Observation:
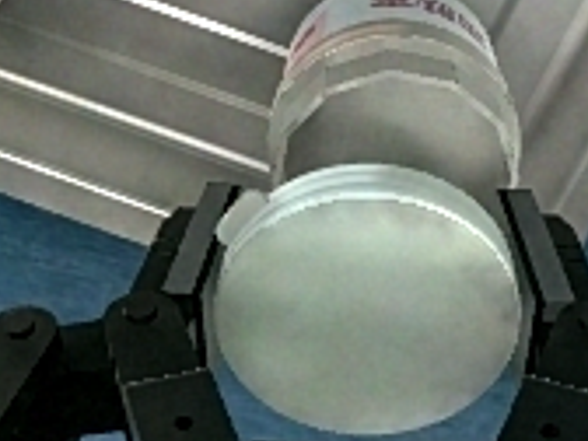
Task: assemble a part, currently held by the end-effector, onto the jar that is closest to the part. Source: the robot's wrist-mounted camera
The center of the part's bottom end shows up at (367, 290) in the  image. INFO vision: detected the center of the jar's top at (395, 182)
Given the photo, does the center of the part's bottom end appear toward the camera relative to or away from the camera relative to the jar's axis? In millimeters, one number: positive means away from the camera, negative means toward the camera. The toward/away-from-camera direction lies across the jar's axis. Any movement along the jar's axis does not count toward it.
11.4
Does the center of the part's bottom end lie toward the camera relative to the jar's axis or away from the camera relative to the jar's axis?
away
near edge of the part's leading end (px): (364, 162)
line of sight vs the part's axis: 37°
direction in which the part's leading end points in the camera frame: [0.07, -0.50, 0.86]
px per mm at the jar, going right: 5.4
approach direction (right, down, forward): [0.06, -0.52, 0.85]
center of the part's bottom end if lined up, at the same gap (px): (397, 237)
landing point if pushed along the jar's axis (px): (368, 232)
